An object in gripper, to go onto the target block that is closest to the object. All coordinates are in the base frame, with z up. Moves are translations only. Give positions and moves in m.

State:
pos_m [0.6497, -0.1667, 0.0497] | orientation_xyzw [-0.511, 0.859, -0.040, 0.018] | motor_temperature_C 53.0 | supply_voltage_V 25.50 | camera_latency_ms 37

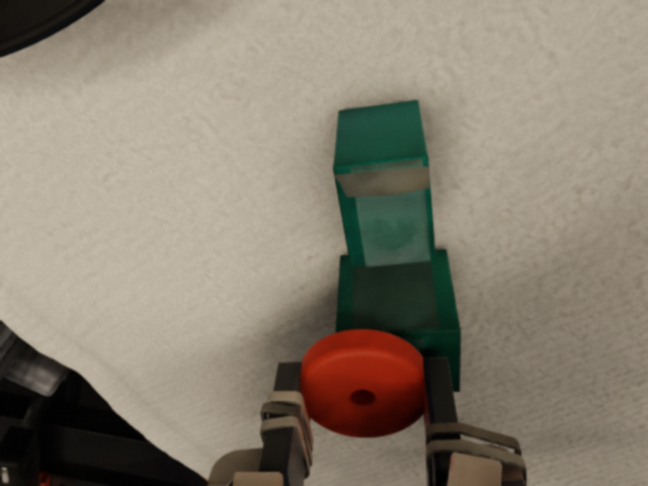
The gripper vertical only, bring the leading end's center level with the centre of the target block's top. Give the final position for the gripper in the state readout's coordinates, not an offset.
[0.6497, -0.1667, 0.0452]
